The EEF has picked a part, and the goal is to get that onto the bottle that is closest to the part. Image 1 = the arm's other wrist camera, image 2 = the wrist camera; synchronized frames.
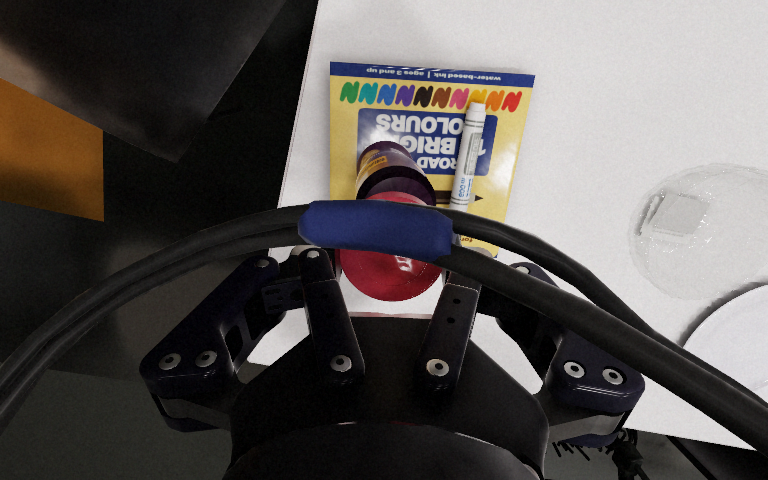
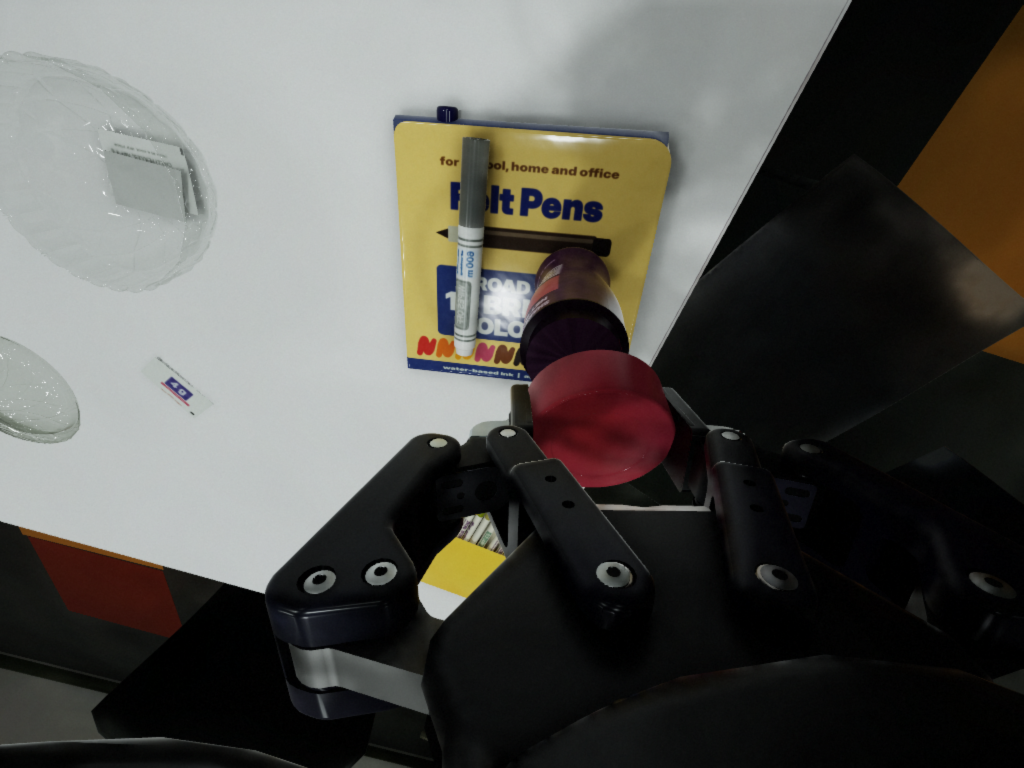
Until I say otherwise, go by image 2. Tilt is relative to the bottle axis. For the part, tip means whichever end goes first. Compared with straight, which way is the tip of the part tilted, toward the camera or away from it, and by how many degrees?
Toward the camera, 11°
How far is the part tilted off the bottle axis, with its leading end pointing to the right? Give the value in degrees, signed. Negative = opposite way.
-4
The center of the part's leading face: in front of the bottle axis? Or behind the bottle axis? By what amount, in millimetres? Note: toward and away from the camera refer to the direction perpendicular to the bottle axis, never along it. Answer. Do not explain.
In front, 1.6 mm
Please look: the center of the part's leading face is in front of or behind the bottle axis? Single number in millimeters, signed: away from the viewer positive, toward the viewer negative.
-1.6
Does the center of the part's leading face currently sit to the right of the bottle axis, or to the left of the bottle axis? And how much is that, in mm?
Right, 6.5 mm
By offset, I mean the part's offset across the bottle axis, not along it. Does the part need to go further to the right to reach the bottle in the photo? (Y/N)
N
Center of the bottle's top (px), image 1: [397, 212]
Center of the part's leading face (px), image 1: [392, 240]
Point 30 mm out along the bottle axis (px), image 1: [403, 232]
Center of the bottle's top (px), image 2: [573, 362]
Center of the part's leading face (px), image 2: [592, 403]
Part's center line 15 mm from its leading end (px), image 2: [597, 433]
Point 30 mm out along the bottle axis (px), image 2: [574, 400]
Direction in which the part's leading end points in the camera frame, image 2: [0.02, -0.66, 0.75]
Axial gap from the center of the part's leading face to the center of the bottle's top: 34.9 mm
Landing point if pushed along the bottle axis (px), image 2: [588, 358]
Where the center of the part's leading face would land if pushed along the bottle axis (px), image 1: [387, 216]
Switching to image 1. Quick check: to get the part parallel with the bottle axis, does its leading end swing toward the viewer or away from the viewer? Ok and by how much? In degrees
Toward, 11°
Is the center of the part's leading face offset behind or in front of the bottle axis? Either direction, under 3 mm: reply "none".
none
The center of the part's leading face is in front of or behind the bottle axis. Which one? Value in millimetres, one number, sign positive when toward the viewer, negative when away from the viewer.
-0.9
